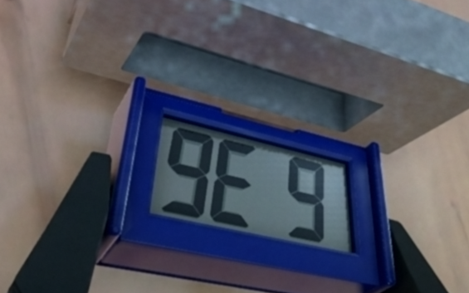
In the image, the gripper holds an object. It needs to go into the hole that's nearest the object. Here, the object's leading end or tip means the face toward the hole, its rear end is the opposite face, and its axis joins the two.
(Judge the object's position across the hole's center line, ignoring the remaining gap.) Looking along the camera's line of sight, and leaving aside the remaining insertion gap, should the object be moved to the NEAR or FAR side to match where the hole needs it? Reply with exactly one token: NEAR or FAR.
FAR

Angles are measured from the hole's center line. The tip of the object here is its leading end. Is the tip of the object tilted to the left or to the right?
The tip is tilted to the left.

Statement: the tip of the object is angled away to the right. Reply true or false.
false

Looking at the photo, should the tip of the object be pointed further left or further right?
It should be pointed further right.

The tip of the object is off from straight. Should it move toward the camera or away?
toward
